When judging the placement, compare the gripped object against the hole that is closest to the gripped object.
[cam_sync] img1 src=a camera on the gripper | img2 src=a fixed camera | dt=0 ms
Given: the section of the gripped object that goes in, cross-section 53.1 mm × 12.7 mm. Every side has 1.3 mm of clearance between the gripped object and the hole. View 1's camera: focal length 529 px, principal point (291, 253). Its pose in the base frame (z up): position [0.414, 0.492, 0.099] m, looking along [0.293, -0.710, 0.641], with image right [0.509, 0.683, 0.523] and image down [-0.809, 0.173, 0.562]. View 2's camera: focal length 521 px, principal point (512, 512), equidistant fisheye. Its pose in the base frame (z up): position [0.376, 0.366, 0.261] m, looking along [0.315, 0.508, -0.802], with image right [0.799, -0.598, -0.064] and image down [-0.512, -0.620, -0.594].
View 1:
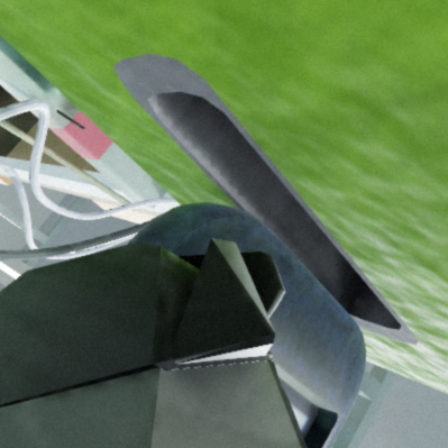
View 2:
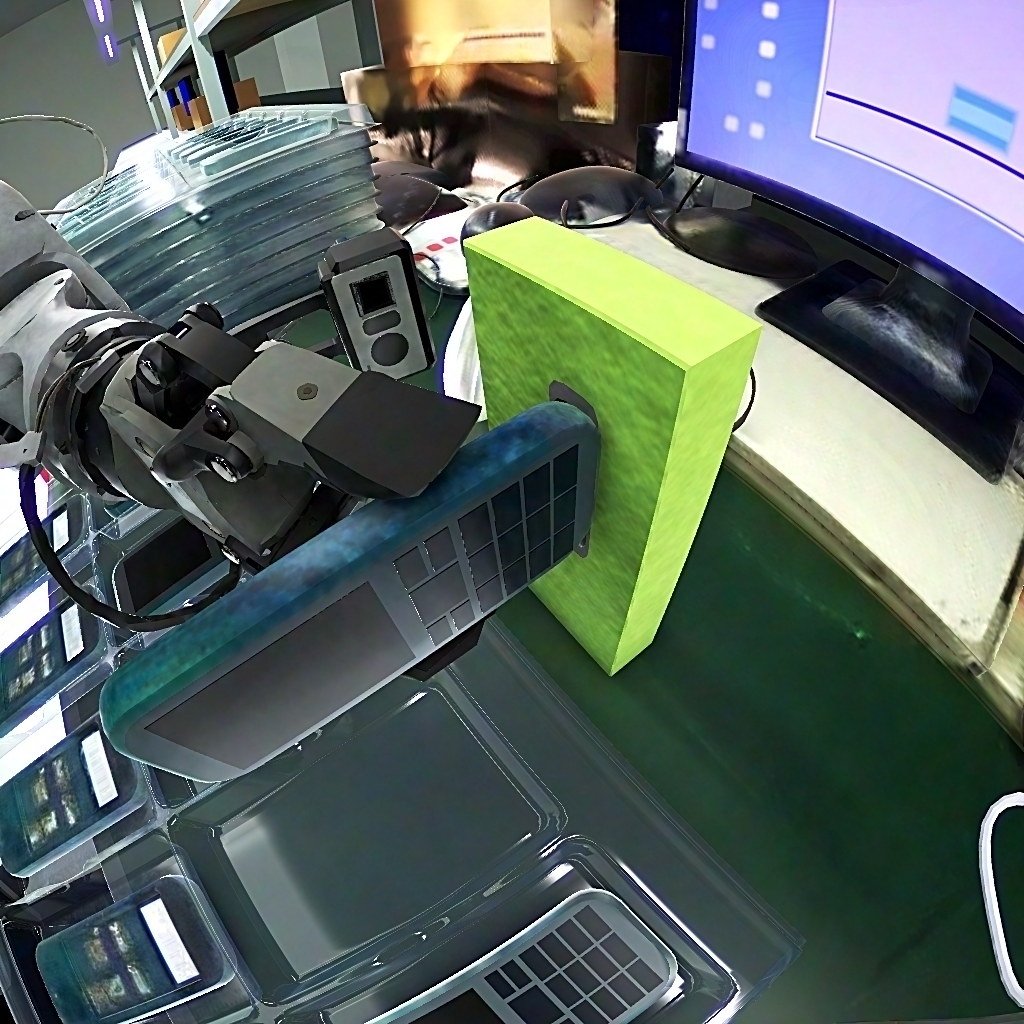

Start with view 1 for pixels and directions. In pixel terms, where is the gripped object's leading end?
(300, 270)

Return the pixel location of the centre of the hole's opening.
(294, 234)

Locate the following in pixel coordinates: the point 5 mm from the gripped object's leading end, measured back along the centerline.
(285, 294)

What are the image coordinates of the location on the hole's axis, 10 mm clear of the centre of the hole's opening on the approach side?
(258, 289)

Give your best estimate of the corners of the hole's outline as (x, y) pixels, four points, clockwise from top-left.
(136, 95), (204, 89), (409, 335), (343, 313)

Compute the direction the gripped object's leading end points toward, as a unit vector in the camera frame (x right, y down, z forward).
[0.52, -0.81, 0.29]

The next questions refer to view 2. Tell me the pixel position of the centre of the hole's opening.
(571, 481)

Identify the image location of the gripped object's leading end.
(586, 469)

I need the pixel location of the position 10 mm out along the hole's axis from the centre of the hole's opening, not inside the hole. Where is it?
(543, 499)

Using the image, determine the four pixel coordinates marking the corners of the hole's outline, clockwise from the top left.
(552, 391), (594, 423), (584, 552), (554, 522)

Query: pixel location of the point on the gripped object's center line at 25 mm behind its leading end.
(509, 520)

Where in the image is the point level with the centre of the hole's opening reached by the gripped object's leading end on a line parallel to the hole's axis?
(588, 468)

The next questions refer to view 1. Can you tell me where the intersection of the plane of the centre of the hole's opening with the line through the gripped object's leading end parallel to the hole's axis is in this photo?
(302, 267)

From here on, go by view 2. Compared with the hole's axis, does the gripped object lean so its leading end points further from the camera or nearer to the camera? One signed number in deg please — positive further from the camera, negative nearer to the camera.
0

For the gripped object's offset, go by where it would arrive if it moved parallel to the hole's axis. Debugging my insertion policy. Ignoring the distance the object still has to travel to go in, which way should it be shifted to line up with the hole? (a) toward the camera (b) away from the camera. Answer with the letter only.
b

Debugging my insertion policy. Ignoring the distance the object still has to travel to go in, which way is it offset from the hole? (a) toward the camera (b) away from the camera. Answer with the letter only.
a

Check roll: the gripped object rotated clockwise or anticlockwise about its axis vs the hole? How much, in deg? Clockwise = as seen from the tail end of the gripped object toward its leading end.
1 degree clockwise

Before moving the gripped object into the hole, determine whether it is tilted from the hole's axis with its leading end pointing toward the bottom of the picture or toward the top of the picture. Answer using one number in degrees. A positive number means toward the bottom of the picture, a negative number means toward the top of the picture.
0

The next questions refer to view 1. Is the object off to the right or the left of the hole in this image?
The right

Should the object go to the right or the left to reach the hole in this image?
The left

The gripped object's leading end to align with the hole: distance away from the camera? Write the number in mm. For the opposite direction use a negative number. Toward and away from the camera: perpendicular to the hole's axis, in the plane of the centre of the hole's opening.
-12.4
